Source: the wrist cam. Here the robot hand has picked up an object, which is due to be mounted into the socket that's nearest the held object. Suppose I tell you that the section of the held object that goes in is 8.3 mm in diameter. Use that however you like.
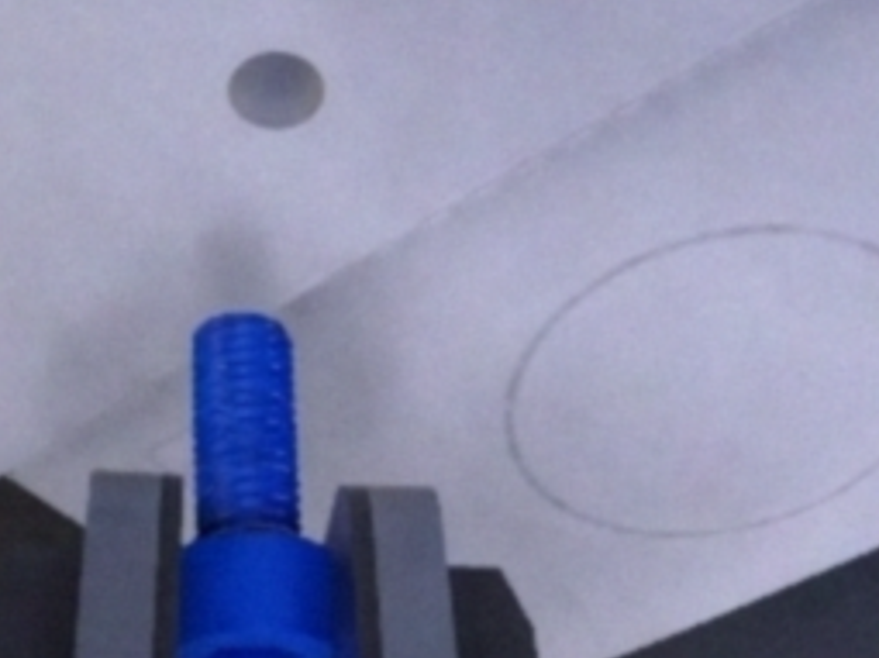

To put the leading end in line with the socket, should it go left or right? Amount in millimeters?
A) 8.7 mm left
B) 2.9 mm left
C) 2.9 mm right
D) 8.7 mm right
C

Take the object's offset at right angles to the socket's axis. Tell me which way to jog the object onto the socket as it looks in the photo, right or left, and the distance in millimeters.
Right, 2.9 millimeters

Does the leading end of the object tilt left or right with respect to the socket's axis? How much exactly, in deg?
3° left

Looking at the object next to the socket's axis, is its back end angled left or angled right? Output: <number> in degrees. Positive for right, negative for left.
3

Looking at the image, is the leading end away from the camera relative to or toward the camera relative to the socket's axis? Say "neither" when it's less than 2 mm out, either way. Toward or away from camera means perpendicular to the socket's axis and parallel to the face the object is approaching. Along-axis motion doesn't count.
away

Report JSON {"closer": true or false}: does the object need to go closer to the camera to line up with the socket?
{"closer": true}

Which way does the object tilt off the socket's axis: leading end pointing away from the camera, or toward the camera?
toward

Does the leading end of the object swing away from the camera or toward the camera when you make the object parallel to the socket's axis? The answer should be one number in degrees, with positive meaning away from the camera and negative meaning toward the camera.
13
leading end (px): (242, 338)
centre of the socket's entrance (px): (276, 92)
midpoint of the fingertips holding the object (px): (254, 619)
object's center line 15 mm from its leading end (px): (248, 500)
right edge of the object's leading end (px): (292, 336)
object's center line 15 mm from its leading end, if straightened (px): (239, 478)
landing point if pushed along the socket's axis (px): (246, 140)
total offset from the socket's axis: 6.5 mm
